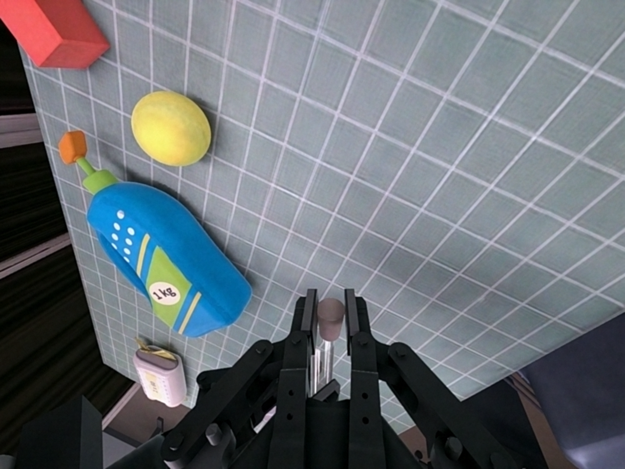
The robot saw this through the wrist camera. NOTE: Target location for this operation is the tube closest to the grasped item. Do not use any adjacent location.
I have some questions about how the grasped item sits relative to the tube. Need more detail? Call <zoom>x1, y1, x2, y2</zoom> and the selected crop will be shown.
<zoom>280, 300, 380, 400</zoom>
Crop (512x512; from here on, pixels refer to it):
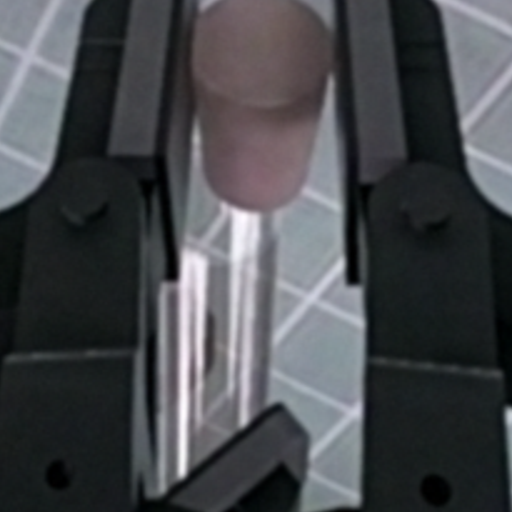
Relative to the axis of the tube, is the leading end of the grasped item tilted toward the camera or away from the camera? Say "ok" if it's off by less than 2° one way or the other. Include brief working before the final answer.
If it were straight, the grasped item would be seen about 37° from end-on
It's seen about 34° from end-on
Its tail end leans 37 - 34 = 3° toward the camera, so its leading end points away from the camera
Answer: Away
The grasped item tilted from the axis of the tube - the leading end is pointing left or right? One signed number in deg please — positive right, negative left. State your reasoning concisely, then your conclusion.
Leading end at [255, 167]
20 mm back along its center line: [259, 79]
If it were straight, that would be at [259, 72]
The difference has a component of 0.2 px left
At about 7.32 px/mm, that's 0.2 / 7.32 = 0.0 mm
Its tail end leans asin(0.0 / 20) = 0° that way
Answer: 0
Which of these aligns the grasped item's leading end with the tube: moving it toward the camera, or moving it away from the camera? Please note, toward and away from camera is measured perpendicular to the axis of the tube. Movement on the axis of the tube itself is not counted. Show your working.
Leading end at [255, 167], tube at [221, 203]
Gap along the axis ≈ 13.0 mm
Pushed straight in, it lands at [252, 222]
Its miss has a component of 17.5 px toward the camera
Scale that way ≈ 5.82 px/mm
Offset = 17.5 / 5.82 = 3.0 mm
Answer: Away
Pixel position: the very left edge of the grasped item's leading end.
[201, 163]
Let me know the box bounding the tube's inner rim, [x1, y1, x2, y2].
[166, 156, 276, 253]
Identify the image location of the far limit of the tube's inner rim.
[223, 156]
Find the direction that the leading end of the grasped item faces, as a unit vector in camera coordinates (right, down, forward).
[0.01, 0.82, 0.57]
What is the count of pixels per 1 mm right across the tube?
6.5
